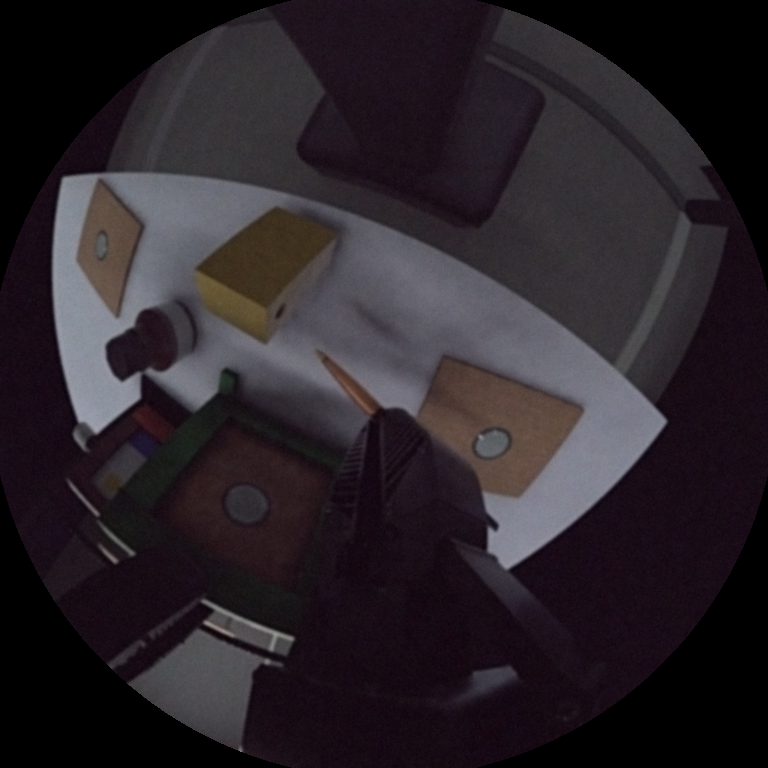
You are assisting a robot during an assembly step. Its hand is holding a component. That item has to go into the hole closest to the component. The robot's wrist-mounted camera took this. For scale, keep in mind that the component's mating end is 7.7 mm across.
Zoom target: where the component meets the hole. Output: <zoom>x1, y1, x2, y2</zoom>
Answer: <zoom>260, 290, 380, 410</zoom>
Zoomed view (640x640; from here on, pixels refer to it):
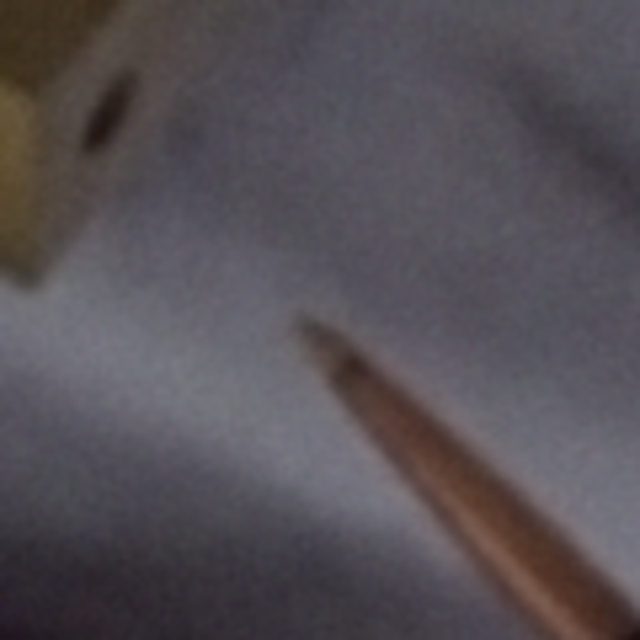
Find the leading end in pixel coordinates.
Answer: [295, 317]
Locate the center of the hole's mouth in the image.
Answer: [110, 113]
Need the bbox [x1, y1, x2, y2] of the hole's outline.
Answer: [82, 69, 137, 157]
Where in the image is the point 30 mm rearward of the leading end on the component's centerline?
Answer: [528, 557]
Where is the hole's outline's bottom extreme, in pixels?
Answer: [85, 157]
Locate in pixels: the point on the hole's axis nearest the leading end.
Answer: [329, 235]
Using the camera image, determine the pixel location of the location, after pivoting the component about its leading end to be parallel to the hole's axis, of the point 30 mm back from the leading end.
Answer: [586, 480]
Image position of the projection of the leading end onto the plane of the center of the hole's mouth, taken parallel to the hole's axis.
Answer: [86, 199]
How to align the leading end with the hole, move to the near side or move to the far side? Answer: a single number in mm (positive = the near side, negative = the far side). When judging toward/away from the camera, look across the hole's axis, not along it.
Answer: 6.7
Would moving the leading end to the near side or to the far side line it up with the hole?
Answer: Near side
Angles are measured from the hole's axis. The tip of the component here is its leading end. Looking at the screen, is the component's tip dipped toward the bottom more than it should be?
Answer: No
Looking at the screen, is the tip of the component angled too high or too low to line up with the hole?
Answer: Too high
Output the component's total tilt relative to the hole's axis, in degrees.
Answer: 16 degrees
